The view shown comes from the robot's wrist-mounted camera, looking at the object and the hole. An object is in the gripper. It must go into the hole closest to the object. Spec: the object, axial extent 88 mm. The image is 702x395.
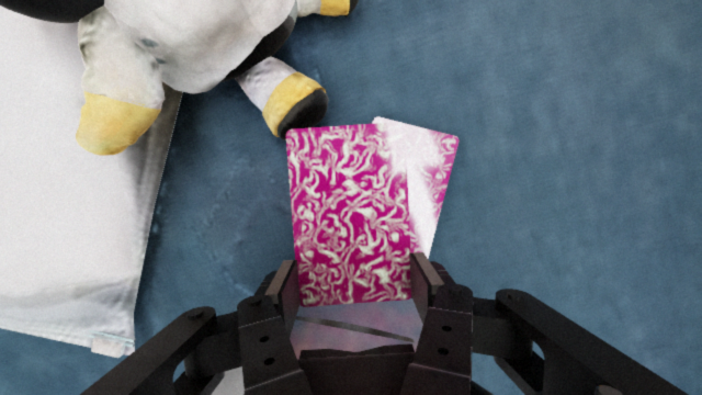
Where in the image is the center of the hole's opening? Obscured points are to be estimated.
x=351, y=327

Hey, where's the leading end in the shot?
x=356, y=303

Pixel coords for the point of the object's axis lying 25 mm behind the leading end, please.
x=353, y=254

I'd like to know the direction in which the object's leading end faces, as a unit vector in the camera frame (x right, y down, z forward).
[0.06, 0.99, 0.08]

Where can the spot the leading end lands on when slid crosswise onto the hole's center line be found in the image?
x=356, y=304

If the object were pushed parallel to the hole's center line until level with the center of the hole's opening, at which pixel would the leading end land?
x=351, y=326

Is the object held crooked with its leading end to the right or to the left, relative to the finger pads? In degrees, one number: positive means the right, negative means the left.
0

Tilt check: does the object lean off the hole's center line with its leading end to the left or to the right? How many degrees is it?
15 degrees right
